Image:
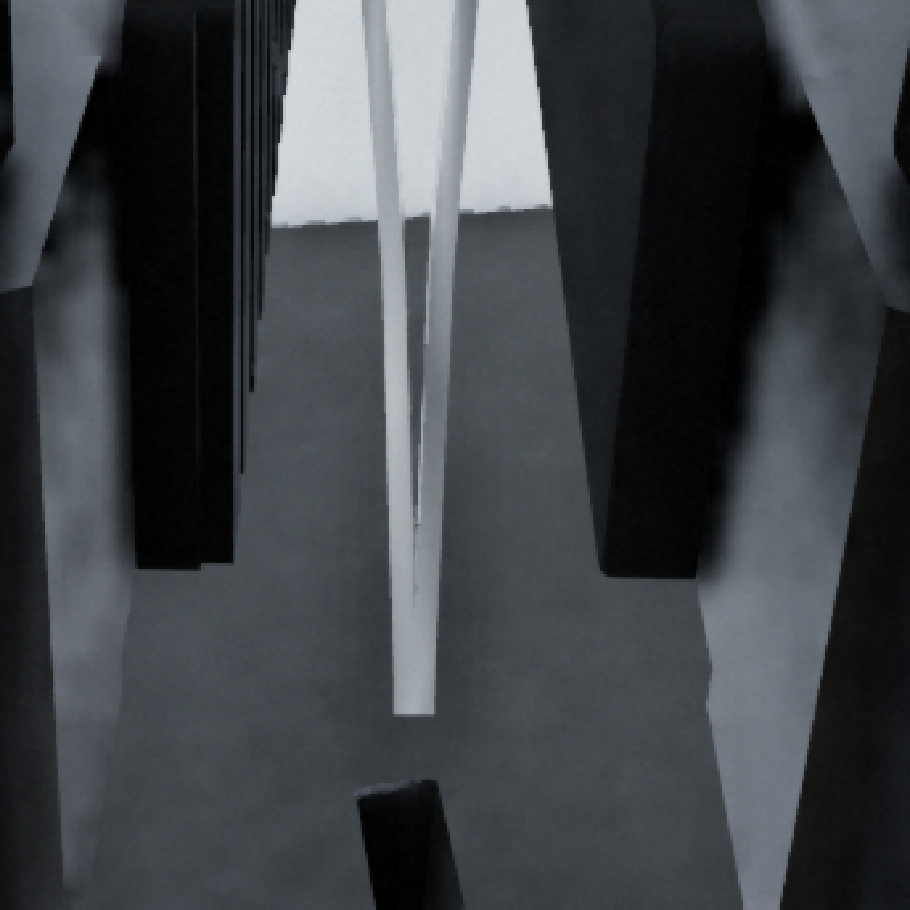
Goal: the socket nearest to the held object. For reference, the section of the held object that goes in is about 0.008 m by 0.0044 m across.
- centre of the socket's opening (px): (408, 847)
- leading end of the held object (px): (414, 686)
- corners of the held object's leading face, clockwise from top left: (394, 656), (433, 657), (434, 718), (393, 718)
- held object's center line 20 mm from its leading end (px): (416, 397)
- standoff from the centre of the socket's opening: 3.2 mm
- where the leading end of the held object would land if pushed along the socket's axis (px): (410, 718)
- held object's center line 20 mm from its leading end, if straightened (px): (435, 466)
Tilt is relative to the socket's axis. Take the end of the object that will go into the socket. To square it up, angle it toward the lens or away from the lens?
Away from the lens
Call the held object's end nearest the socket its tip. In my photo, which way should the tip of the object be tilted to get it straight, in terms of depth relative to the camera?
Away from the camera
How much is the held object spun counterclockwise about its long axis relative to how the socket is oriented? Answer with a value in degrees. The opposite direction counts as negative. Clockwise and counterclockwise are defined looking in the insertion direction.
-12
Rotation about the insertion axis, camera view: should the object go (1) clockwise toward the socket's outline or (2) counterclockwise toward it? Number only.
2
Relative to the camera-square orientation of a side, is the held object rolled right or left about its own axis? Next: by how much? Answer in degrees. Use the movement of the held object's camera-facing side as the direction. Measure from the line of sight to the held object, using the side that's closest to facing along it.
0°
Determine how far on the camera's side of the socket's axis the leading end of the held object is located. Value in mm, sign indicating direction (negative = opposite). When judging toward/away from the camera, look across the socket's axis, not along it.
-9.0
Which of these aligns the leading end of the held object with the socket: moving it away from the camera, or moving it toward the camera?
toward
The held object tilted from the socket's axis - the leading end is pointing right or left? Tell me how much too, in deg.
5° right
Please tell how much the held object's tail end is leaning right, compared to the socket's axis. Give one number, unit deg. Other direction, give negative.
-5
